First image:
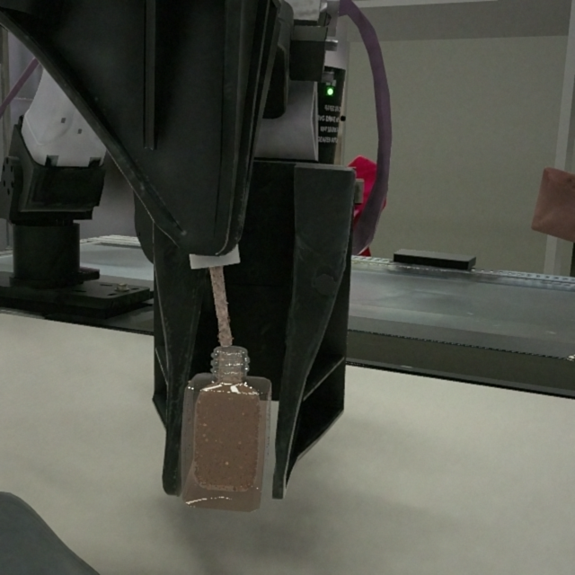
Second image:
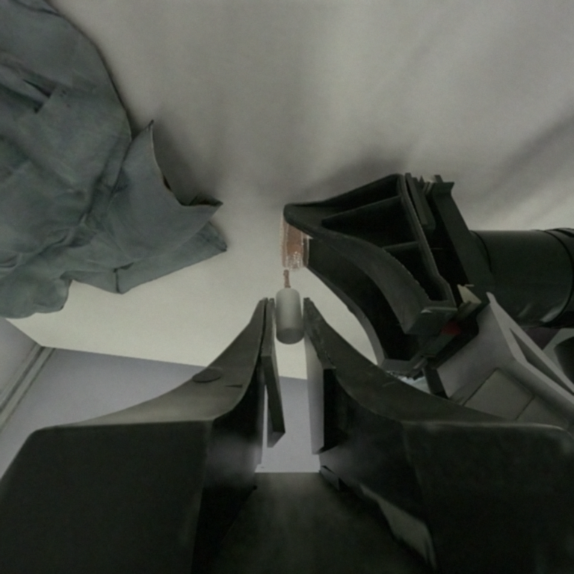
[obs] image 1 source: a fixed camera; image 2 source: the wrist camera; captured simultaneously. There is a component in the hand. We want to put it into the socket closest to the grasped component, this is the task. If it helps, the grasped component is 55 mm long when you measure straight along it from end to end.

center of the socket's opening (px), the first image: (230,350)
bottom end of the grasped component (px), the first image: (227,346)
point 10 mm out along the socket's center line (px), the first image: (231,318)
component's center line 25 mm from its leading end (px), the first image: (216,265)
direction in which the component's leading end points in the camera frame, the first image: [0.13, 0.99, 0.07]
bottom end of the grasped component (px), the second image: (286,271)
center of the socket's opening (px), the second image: (294,268)
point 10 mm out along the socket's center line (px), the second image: (293,279)
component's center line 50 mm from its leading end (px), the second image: (289,330)
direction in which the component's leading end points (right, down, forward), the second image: [-0.04, -0.68, 0.74]
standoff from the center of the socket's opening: 2 mm
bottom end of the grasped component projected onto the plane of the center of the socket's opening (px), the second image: (286,268)
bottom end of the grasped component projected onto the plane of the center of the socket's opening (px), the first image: (227,354)
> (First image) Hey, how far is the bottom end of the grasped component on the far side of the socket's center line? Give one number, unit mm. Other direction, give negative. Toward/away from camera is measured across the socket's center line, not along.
-5
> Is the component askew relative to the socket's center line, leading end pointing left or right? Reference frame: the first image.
right
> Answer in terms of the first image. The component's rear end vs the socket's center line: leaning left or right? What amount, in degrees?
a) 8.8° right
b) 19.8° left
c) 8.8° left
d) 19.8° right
c
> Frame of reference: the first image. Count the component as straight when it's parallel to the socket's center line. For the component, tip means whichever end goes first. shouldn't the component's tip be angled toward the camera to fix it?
no
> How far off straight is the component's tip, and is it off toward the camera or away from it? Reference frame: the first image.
7.1°, toward the camera
